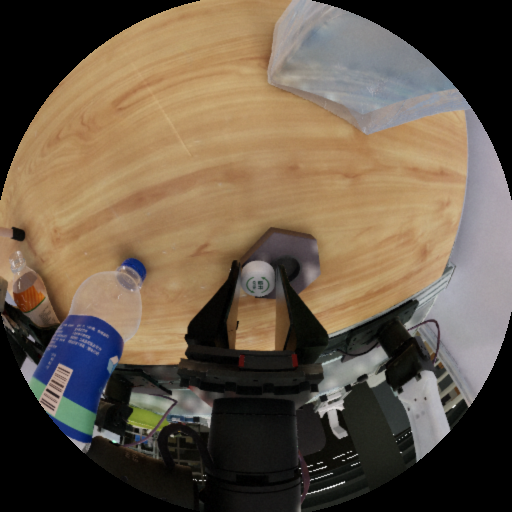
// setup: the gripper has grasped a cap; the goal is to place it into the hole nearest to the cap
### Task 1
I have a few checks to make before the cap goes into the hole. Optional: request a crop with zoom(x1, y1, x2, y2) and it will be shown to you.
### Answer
zoom(170, 180, 310, 320)
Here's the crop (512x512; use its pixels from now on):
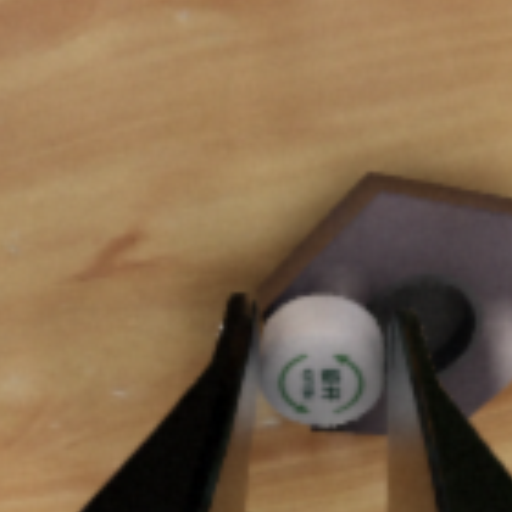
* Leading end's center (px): (321, 344)
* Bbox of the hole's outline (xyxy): [362, 282, 475, 380]
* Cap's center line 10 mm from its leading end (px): (321, 370)
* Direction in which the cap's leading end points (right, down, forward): [0.02, -0.54, 0.84]
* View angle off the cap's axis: 38.4°
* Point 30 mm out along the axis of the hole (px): (455, 406)
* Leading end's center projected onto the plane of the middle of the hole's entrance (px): (319, 335)
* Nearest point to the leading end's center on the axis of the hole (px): (424, 341)

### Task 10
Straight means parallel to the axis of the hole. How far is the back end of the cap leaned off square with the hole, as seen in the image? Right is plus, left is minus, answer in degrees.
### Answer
-10.0°

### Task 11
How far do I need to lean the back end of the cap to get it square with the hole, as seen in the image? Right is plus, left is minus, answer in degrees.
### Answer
10.0°

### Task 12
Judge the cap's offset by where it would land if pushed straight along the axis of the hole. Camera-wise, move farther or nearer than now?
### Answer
Farther
